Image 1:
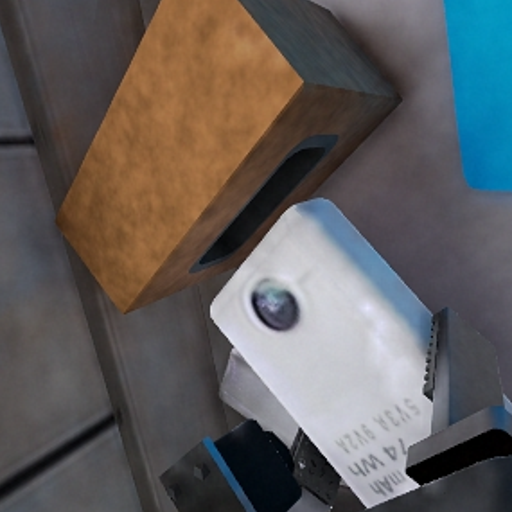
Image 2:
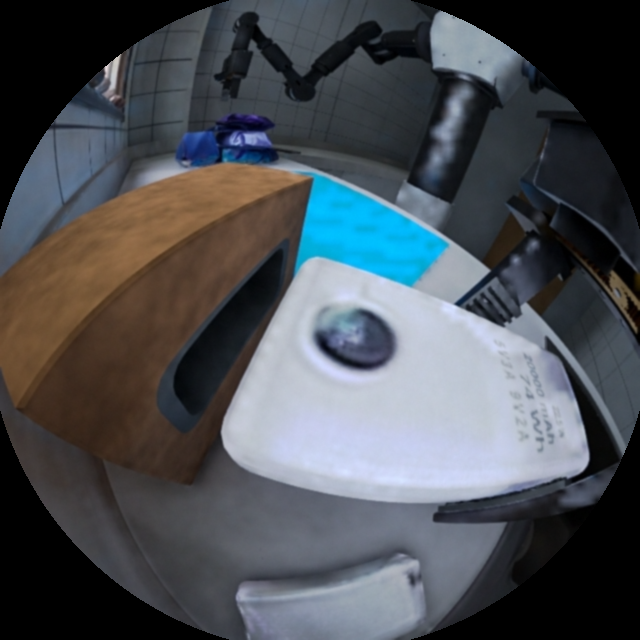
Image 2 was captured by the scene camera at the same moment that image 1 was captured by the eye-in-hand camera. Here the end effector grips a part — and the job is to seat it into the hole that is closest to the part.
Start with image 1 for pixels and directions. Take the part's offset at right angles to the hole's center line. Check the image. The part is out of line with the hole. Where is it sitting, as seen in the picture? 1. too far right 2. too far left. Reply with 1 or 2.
2
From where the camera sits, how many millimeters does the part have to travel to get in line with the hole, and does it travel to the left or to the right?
10.7 mm, to the right
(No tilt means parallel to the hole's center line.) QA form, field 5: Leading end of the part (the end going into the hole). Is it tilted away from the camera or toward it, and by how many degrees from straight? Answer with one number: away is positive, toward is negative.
2°
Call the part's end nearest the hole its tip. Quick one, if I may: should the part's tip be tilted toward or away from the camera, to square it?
Toward
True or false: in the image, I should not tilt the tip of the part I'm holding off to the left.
True
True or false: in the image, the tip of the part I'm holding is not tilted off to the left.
False
